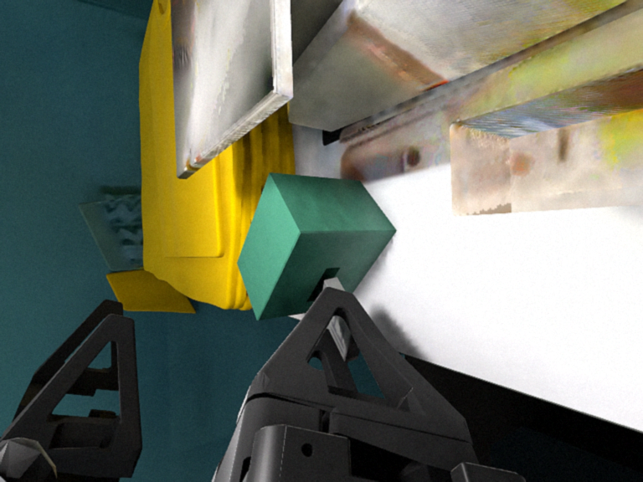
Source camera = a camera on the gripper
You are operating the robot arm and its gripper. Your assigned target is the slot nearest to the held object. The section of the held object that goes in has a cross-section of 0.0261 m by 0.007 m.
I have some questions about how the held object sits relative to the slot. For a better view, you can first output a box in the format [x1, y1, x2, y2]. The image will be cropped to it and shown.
[250, 230, 400, 380]
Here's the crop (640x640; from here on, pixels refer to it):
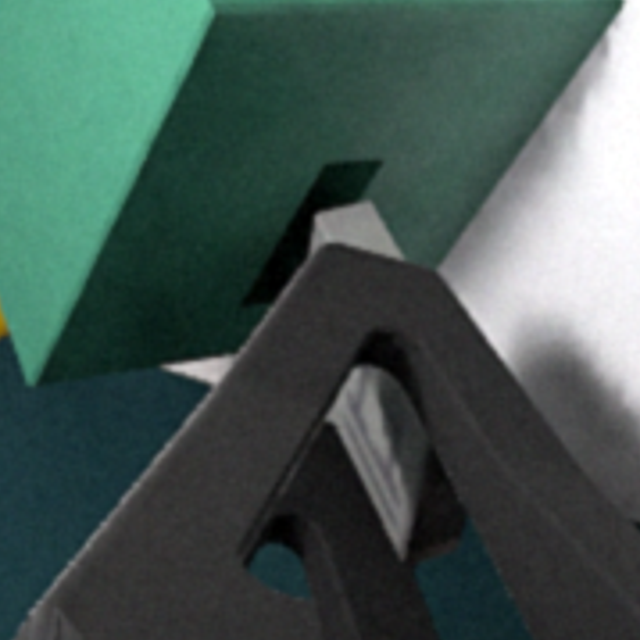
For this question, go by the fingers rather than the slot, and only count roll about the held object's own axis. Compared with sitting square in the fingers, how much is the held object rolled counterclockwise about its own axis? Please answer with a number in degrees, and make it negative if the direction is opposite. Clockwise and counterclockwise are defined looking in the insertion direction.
+16
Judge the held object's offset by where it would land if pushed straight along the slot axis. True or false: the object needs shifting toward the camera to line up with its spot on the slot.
True
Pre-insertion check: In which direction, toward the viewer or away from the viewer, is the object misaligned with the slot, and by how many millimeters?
Away from the viewer, 2.8 mm
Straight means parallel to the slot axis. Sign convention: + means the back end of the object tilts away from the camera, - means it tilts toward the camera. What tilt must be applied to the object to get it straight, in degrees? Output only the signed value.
+6
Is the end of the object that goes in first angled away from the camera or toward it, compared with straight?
away
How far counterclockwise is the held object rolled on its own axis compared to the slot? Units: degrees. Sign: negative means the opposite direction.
+16
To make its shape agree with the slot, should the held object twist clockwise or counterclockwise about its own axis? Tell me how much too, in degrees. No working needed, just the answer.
clockwise, 16°
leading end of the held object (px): (330, 273)
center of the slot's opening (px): (310, 235)
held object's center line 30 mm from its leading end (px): (434, 481)
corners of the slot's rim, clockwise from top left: (324, 163), (385, 158), (296, 299), (239, 307)
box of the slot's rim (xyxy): [239, 158, 385, 307]
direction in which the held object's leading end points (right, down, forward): [-0.37, -0.66, 0.66]
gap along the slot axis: 4.4 mm
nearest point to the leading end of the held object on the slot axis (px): (324, 264)
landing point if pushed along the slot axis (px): (315, 244)
